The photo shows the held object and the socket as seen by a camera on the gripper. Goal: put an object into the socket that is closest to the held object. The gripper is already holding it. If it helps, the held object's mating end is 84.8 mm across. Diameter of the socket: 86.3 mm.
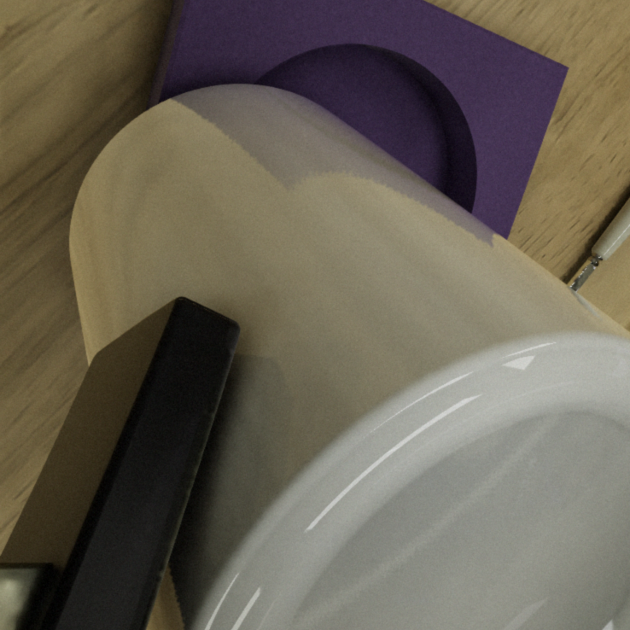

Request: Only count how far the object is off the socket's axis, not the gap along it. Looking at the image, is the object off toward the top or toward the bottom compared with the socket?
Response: It's off toward the bottom of the image.
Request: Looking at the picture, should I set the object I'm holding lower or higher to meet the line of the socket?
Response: higher
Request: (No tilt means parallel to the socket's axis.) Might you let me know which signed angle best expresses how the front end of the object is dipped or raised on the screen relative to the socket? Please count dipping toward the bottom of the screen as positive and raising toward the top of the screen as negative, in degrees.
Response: -2°
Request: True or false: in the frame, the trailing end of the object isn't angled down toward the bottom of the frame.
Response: False
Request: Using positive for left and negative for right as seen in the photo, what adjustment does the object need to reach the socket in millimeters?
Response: -33.5 mm
